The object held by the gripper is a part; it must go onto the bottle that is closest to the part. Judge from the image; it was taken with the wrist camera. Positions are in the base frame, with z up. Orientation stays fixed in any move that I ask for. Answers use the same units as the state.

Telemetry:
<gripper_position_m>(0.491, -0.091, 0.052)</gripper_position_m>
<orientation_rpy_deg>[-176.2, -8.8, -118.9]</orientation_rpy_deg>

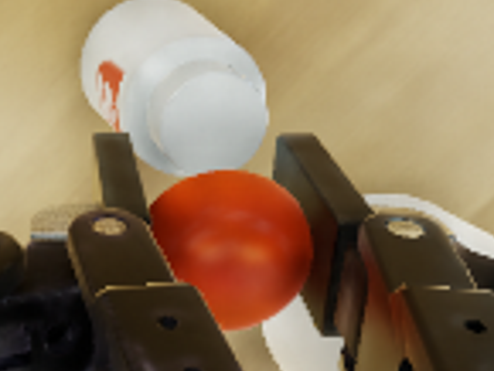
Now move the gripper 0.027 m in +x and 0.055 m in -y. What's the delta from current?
(0.027, -0.055, 0.000)
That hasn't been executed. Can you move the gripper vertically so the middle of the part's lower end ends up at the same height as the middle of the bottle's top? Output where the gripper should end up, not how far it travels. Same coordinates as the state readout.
(0.491, -0.091, 0.030)
